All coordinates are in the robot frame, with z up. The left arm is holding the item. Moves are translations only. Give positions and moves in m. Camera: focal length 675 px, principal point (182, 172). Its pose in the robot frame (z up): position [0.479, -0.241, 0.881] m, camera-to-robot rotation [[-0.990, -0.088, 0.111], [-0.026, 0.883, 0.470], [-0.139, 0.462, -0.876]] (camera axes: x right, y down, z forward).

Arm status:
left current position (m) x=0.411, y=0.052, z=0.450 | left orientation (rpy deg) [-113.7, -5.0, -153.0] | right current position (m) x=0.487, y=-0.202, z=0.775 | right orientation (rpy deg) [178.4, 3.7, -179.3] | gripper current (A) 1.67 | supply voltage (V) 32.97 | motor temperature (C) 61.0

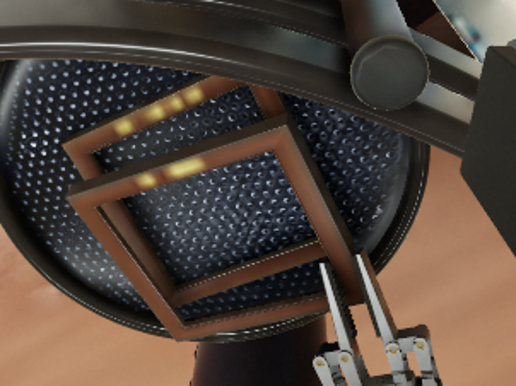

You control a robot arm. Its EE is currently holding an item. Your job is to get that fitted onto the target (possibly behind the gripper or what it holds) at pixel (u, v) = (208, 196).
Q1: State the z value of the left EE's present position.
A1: 0.450 m

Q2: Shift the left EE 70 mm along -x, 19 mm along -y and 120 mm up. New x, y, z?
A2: x=0.341, y=0.033, z=0.570
